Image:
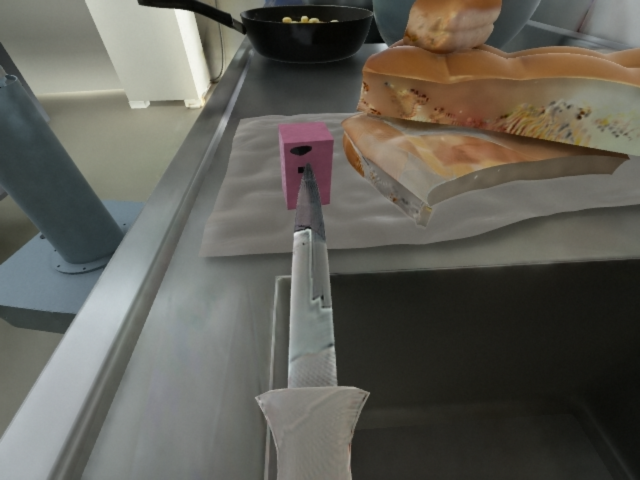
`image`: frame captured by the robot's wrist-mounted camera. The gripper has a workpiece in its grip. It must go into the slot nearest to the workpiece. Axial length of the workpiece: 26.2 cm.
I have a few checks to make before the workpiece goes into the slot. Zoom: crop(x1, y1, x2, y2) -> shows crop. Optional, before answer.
crop(250, 100, 350, 200)
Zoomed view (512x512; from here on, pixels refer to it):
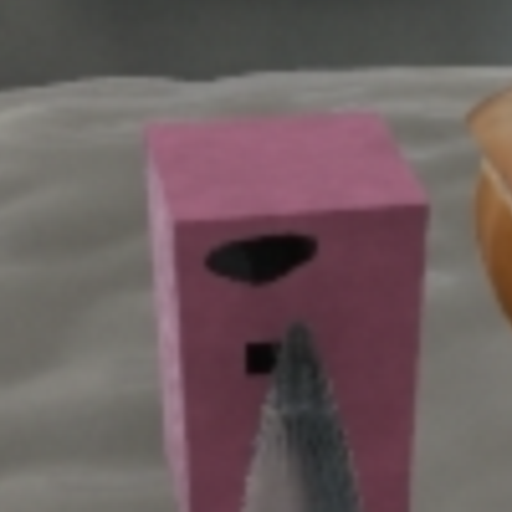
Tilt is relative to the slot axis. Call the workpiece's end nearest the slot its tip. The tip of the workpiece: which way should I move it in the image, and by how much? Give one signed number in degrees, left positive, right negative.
12°
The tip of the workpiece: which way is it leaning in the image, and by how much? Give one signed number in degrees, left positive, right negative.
-12°
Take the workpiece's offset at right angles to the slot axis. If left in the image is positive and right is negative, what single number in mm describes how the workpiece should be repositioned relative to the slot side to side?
+1.5 mm
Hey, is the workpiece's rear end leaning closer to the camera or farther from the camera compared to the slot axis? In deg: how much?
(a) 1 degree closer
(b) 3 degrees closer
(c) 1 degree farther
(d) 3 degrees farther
d
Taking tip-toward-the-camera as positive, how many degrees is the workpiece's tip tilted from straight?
3 degrees
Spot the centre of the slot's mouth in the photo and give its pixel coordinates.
[262, 260]
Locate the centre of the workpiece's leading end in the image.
[298, 325]
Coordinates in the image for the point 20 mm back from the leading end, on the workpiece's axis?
[300, 423]
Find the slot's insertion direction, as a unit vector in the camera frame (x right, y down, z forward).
[-0.22, -0.68, 0.70]
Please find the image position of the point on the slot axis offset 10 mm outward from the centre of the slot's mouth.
[275, 294]
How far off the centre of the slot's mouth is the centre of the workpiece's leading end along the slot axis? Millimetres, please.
18.5 mm
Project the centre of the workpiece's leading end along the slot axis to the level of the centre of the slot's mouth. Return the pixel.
[273, 260]
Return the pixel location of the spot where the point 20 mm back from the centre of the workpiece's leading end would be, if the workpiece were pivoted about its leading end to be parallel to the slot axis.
[330, 405]
